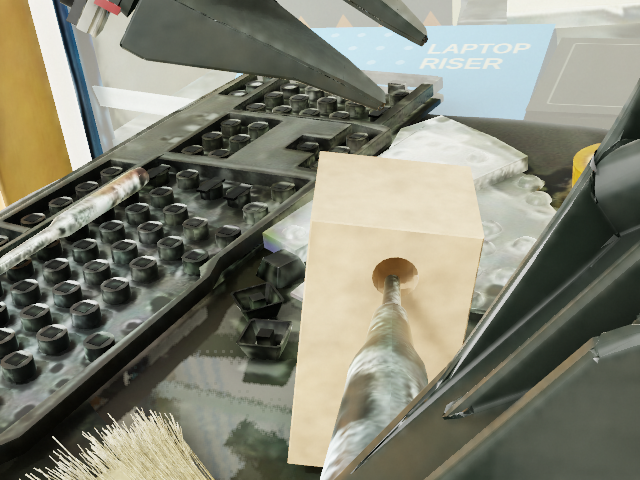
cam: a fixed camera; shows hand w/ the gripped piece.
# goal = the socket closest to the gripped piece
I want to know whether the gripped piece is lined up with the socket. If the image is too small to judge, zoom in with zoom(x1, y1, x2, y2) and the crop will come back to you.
zoom(330, 240, 480, 390)
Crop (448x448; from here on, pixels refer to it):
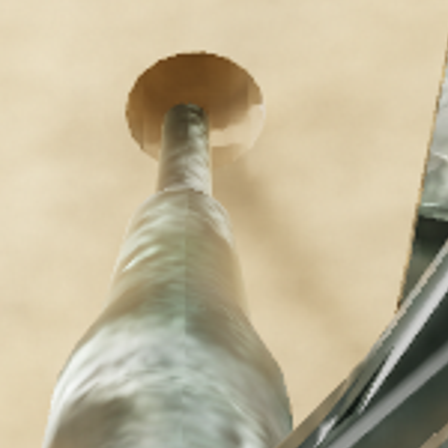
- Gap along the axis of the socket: 1 mm
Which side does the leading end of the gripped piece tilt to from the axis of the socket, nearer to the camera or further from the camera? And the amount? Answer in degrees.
7 deg further
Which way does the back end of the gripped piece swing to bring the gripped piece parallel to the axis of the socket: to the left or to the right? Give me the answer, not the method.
Right
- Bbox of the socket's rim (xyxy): [126, 51, 264, 171]
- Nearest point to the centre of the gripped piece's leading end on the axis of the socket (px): (195, 116)
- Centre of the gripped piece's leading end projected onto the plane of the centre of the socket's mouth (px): (186, 119)
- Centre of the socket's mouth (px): (195, 112)
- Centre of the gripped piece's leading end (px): (186, 124)
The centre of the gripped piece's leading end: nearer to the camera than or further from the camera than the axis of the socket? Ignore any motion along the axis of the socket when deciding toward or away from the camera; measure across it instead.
Further
